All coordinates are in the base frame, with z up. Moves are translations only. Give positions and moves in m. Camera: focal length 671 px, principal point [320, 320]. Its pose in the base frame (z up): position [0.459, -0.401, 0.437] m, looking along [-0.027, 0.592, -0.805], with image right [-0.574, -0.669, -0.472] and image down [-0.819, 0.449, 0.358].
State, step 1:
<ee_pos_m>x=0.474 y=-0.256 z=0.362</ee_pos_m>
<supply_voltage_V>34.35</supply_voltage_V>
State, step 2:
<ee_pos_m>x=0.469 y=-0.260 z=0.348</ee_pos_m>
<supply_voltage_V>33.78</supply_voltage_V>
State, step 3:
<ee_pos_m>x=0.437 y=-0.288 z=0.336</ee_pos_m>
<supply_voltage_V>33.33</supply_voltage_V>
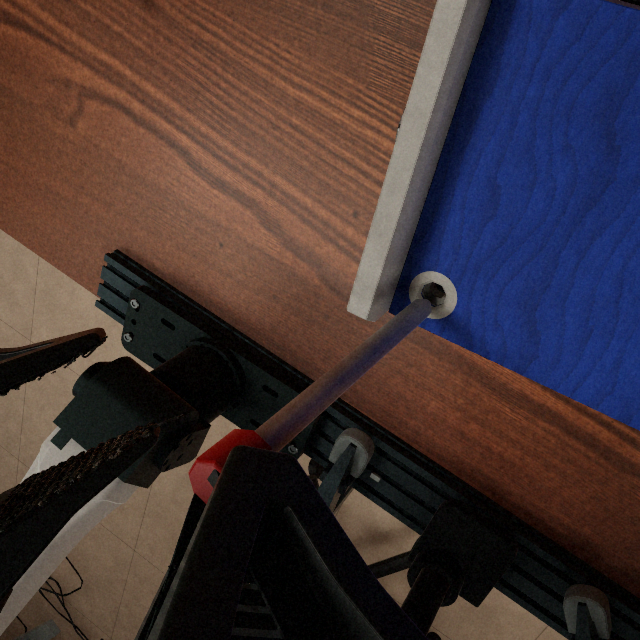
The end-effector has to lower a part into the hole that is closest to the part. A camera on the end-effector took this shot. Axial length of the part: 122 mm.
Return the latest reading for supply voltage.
33.33 V

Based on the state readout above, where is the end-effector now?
x=0.437 y=-0.288 z=0.336
